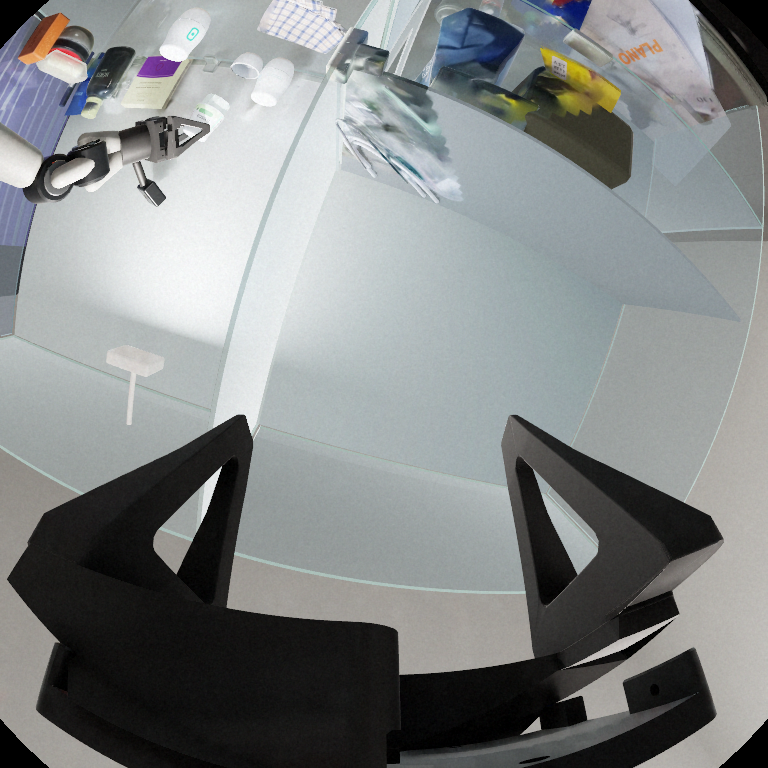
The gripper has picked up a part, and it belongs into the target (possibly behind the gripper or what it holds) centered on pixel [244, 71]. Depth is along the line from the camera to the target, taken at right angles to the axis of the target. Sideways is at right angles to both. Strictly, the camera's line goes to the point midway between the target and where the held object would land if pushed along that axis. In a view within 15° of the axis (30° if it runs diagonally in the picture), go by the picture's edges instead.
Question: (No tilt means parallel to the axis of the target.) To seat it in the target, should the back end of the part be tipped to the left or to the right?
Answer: right
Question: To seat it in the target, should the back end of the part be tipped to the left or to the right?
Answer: right
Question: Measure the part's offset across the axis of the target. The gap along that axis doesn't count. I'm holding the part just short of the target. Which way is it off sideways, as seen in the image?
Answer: Left.
